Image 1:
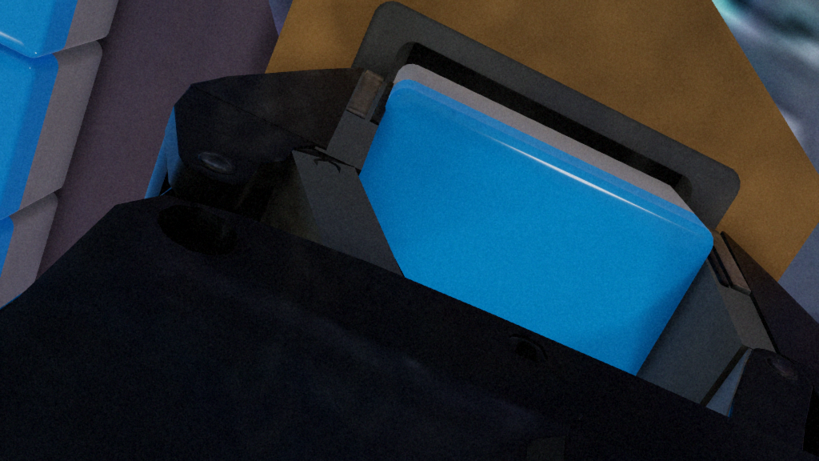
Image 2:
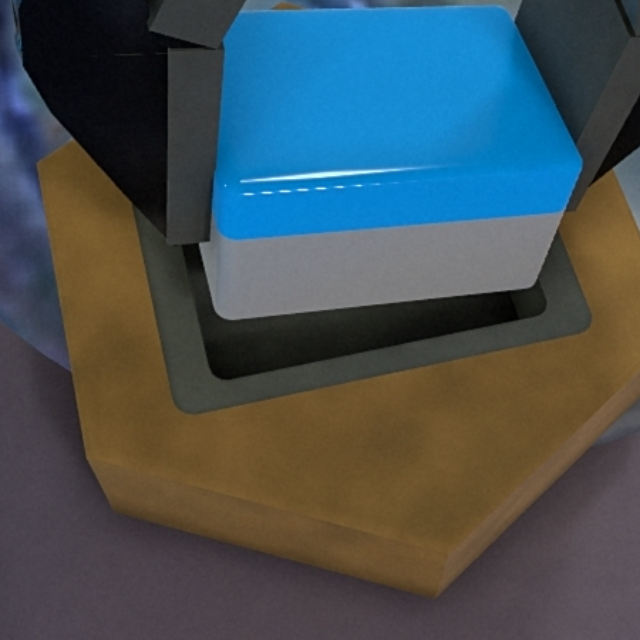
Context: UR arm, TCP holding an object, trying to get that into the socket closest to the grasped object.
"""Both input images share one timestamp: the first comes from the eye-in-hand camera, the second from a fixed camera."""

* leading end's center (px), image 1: (494,218)
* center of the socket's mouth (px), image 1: (498,209)
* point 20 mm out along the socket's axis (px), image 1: (482,249)
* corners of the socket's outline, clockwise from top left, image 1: (404,36), (699,183), (584,369), (317,233)
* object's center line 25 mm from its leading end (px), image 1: (502,268)
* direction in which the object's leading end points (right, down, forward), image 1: [0.04, -0.30, 0.95]
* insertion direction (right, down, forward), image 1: [0.21, -0.33, 0.92]
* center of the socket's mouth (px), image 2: (355,243)
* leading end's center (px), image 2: (355,221)
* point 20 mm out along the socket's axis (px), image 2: (358,164)
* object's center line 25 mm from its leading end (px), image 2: (378,95)
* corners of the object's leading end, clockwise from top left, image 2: (175,151), (470,133), (538,291), (217,326)
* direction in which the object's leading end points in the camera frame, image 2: [-0.18, 0.53, 0.83]
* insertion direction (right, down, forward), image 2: [-0.07, 0.41, 0.91]
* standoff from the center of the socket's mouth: 6 mm
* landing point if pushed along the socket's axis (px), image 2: (355,241)
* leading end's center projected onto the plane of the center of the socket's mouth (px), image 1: (498,208)
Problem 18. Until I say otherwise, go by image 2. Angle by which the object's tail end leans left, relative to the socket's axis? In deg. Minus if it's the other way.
-6
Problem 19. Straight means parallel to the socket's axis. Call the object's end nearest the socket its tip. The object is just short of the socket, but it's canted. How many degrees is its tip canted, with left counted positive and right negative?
+6°
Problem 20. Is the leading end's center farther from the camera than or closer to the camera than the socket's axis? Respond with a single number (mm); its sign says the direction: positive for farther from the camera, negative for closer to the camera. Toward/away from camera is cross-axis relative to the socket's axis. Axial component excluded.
0
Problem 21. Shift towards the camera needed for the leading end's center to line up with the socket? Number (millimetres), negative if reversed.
0
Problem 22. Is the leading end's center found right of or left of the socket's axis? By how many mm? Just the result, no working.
0 mm
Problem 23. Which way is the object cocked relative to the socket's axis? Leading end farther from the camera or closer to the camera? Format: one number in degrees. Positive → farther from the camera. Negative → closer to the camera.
-8
